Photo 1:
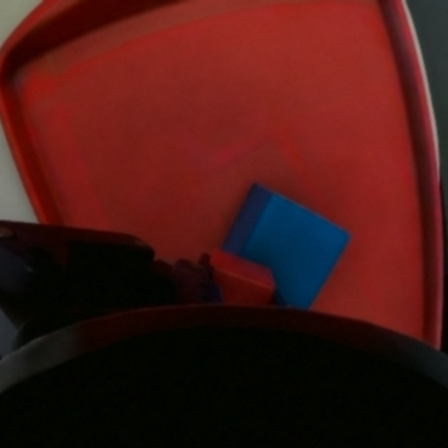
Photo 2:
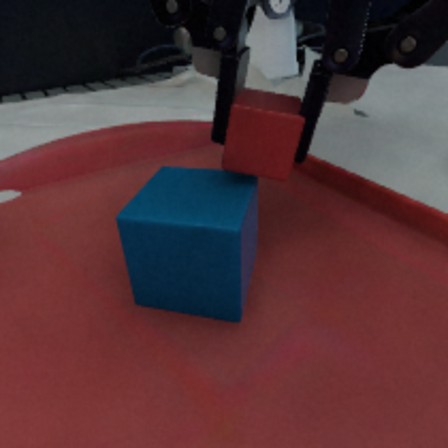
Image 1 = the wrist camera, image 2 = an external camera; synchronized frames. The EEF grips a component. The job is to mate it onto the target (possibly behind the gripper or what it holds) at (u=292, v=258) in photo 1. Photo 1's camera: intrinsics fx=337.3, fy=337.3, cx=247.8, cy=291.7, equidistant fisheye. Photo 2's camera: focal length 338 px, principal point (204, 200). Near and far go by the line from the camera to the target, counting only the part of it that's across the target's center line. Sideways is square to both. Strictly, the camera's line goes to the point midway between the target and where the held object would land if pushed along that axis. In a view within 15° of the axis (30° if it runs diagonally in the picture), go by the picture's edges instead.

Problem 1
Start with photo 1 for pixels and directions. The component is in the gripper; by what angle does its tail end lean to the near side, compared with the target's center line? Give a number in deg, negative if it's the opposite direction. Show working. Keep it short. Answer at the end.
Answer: Leading end at (233, 284)
20 mm back along its center line: (231, 299)
If it were straight, that would be at (239, 303)
The difference has a component of 7.1 px to the near side
At about 2.03 px/mm, that's 7.1 / 2.03 = 3.5 mm
Its tail end leans asin(3.5 / 20) = 10° that way, so its leading end points to the far side
=> 10

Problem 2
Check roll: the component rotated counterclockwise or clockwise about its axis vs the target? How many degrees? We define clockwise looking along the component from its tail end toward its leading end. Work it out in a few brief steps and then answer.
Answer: Across its leading end, its midline runs from (205, 275) to (260, 294)
Matched to the target, that would run from (206, 272) to (259, 297)
So it's rolled about 6° counterclockwise
=> Counterclockwise, 6°

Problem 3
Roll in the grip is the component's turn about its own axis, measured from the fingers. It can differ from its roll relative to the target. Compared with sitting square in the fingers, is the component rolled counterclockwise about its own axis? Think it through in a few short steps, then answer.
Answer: Across its leading end, its midline runs from (205, 275) to (260, 294)
Square in the fingers, that would run from (206, 271) to (258, 298)
So it's rolled about 8° counterclockwise
=> Yes

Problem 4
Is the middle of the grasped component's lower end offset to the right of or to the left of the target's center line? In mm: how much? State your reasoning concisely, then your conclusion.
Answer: Leading end at (233, 284), target at (292, 258)
Gap along the axis ≈ 4.7 mm
Pushed straight on, it lands at (231, 281)
Its miss has a component of 64.0 px left
Scale that way ≈ 1.97 px/mm
Offset = 64.0 / 1.97 = 32.5 mm
=> Left, 32.5 mm

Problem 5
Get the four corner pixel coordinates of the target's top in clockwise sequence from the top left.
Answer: (273, 193), (352, 235), (307, 313), (227, 282)

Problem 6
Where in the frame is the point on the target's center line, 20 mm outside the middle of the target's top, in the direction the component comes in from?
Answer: (305, 272)

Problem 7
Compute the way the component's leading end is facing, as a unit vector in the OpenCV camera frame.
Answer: [-0.01, -0.33, 0.94]

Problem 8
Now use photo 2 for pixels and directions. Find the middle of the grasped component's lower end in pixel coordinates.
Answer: (254, 162)

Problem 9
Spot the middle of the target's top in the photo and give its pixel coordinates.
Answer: (192, 191)

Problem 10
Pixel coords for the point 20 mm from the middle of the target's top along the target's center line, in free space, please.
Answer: (189, 147)

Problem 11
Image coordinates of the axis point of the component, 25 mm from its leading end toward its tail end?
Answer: (267, 109)

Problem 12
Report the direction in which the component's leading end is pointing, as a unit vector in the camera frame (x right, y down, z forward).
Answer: [-0.12, 0.83, 0.55]

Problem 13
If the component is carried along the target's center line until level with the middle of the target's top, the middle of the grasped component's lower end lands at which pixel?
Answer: (254, 171)

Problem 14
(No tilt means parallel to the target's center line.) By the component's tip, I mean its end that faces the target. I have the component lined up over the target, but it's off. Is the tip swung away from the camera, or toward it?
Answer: Away from the camera.

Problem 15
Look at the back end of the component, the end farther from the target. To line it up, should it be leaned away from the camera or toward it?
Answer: Away
